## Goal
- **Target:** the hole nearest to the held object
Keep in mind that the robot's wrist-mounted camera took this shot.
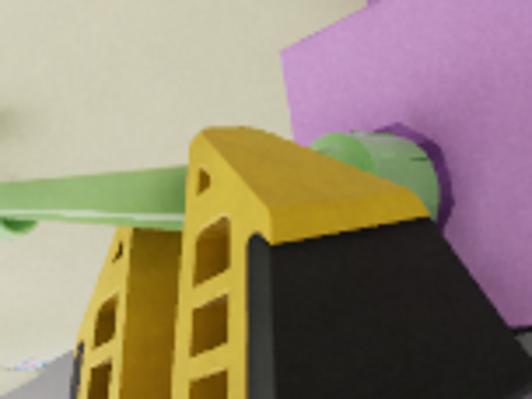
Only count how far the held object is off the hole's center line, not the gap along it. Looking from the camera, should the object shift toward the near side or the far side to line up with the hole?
Far side
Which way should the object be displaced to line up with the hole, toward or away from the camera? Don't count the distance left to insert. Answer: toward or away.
away
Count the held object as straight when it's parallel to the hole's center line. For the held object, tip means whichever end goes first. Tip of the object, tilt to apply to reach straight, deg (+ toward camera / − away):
-5.9°
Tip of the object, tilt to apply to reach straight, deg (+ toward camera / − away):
-5.9°
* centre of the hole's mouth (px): (391, 193)
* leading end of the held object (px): (391, 195)
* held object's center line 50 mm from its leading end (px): (227, 197)
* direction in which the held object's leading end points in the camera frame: [0.77, 0.01, 0.64]
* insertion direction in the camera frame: [0.70, 0.01, 0.72]
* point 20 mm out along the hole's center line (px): (342, 194)
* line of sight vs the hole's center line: 35.6°
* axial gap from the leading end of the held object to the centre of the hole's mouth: 3.8 mm
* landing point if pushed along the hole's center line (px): (400, 195)
